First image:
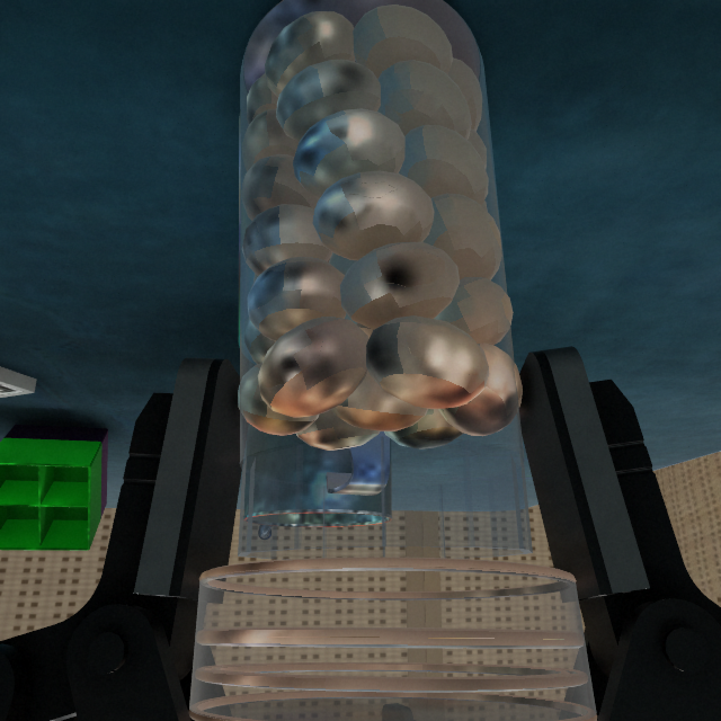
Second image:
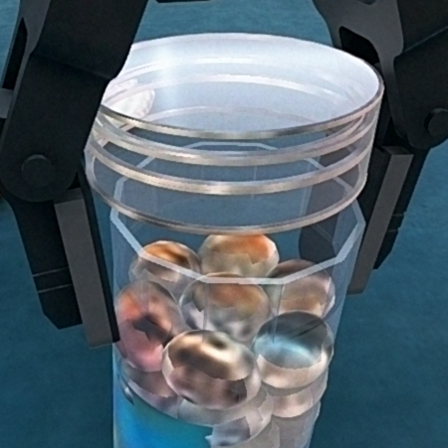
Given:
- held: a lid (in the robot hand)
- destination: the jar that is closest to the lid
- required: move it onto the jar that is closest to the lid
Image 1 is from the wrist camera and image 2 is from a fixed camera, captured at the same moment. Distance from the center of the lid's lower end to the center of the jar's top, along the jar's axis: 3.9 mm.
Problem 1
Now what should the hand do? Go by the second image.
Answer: Swing the lid's back end 2.3 degrees right and 3.9 degrees toward the camera, pivoting on its leading end. Move the lid 2.9 mm right and 8.1 mm toward the camera. Then push it straight on.
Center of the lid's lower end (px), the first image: [385, 578]
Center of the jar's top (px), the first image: [384, 554]
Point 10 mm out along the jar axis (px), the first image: [385, 619]
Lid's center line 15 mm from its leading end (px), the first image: [386, 690]
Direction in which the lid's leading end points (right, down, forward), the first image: [0.01, -0.91, 0.41]
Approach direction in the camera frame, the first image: [-0.01, -0.94, 0.34]
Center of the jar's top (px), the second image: [236, 201]
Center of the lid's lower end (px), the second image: [225, 161]
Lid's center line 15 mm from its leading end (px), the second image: [227, 88]
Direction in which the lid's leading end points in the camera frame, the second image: [0.00, 0.81, 0.59]
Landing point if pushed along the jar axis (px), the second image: [223, 178]
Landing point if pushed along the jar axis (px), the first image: [384, 552]
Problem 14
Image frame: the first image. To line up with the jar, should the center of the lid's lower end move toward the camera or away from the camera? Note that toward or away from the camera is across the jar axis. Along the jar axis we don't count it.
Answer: Away
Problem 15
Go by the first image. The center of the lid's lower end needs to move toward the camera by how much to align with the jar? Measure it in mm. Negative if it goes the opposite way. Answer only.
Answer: -8.6
